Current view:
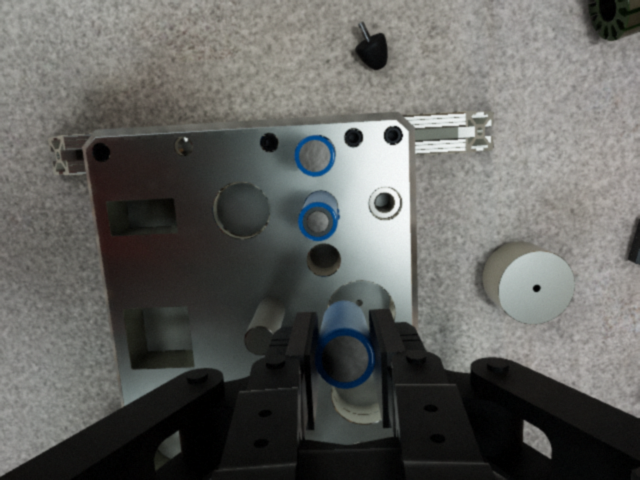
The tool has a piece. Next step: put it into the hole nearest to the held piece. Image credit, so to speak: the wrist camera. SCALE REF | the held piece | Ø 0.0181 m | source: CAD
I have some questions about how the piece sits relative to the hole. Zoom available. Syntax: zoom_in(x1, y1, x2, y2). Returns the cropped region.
zoom_in(180, 200, 460, 480)
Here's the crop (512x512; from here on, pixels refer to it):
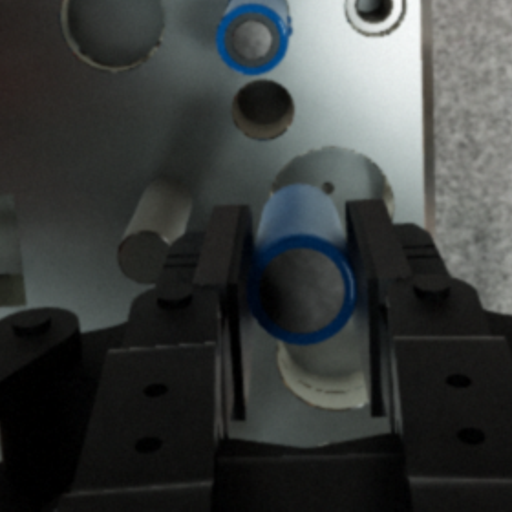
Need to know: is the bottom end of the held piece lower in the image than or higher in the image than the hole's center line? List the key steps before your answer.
Leading end at [299, 221], hole at [263, 110]
Gap along the axis ≈ 66.3 mm
Pushed straight in, it lands at [294, 143]
Its miss has a component of 33.6 px down in the image
Scale that way ≈ 3.13 px/mm
Offset = 33.6 / 3.13 = 10.7 mm
Final answer: lower
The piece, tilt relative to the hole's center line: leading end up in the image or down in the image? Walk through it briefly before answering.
Leading end at [299, 221]
50 mm back along its center line: [301, 271]
If it were straight, that would be at [307, 324]
The difference has a component of 50.3 px up in the image
At about 5.23 px/mm, that's 50.3 / 5.23 = 9.6 mm
Its back end leans asin(9.6 / 50) = 11° that way, so its leading end points down in the image
Final answer: down
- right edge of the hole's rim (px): [293, 110]
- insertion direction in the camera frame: [0.02, -0.20, 0.98]
